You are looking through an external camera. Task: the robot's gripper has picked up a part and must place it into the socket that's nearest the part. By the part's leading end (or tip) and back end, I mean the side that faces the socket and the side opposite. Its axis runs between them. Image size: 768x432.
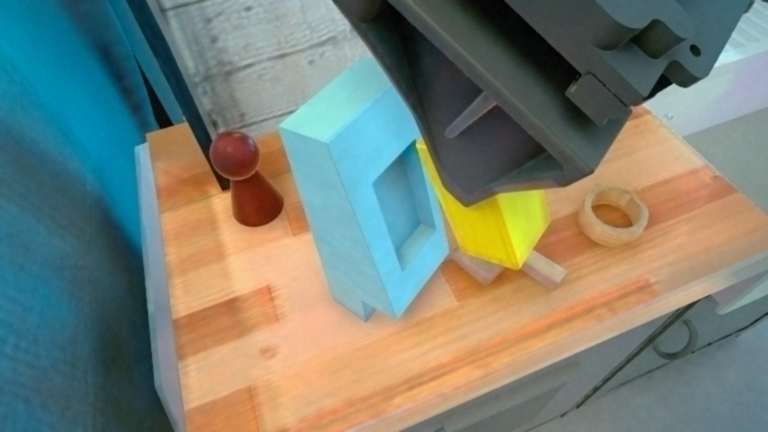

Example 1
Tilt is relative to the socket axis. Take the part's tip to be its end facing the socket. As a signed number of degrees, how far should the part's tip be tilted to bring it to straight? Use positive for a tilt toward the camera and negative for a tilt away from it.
+8°
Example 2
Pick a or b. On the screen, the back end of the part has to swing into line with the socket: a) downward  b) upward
a
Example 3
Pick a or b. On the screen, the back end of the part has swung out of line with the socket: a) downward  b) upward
b
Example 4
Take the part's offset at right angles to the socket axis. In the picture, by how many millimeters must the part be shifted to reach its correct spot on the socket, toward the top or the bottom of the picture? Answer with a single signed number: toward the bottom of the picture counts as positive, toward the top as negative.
+19.8 mm
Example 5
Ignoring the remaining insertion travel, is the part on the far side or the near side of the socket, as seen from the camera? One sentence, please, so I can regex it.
It is on the near side.
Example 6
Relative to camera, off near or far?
Near
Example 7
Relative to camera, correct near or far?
Far
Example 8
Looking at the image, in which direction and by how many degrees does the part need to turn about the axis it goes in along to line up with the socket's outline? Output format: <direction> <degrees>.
clockwise 3
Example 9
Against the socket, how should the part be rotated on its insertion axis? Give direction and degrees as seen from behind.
Clockwise 3°
